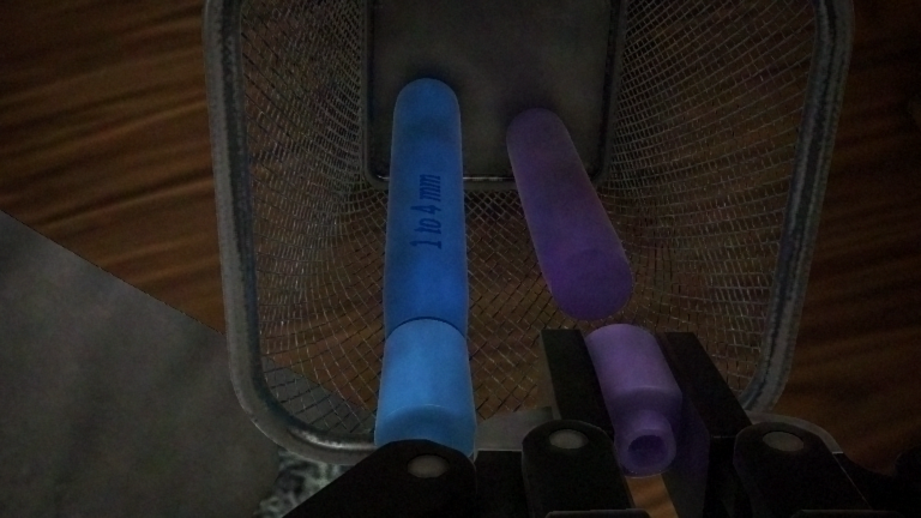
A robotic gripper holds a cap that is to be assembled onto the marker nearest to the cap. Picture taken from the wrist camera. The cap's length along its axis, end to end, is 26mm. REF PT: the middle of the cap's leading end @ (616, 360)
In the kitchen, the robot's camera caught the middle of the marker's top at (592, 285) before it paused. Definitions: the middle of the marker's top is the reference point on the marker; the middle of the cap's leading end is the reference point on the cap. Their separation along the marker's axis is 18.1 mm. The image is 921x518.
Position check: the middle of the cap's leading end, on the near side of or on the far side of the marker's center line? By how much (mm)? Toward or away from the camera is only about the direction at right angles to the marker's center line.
Far side, 5.9 mm
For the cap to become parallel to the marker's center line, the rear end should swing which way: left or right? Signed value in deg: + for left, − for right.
0
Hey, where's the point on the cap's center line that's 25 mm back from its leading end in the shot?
(644, 448)
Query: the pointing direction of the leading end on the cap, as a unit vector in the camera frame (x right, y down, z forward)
[-0.02, -0.44, 0.90]
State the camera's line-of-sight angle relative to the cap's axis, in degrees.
34°
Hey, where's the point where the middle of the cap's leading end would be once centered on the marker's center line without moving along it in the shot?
(608, 332)
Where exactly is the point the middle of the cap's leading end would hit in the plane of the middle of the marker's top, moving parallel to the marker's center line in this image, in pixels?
(600, 311)
